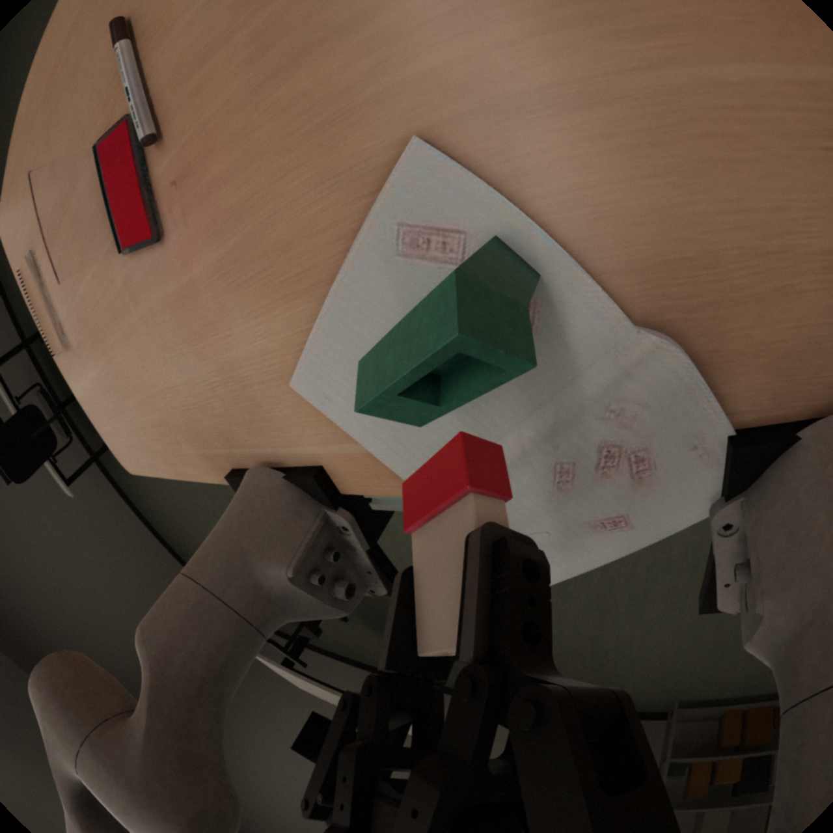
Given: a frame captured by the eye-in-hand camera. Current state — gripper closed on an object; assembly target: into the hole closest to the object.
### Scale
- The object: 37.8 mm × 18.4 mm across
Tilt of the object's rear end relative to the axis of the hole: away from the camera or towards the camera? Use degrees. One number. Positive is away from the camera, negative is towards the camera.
-18
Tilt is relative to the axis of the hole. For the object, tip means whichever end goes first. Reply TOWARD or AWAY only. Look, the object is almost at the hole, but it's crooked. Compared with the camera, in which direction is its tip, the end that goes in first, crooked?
AWAY
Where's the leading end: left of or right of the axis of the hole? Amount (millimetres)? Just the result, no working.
0 mm
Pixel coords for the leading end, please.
(449, 465)
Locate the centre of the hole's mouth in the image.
(448, 383)
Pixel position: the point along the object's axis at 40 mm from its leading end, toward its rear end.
(461, 572)
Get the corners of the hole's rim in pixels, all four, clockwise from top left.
(396, 395), (459, 351), (507, 370), (441, 407)
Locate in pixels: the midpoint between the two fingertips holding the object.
(460, 575)
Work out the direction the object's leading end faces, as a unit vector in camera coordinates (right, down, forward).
[-0.05, -0.77, 0.63]
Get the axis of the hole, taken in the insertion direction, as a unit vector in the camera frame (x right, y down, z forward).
[0.01, -0.93, 0.37]
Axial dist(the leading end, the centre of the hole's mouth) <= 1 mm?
no
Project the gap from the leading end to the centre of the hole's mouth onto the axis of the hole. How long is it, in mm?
32 mm
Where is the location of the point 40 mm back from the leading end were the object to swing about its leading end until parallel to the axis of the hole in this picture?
(449, 577)
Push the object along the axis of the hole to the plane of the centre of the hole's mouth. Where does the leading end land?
(448, 383)
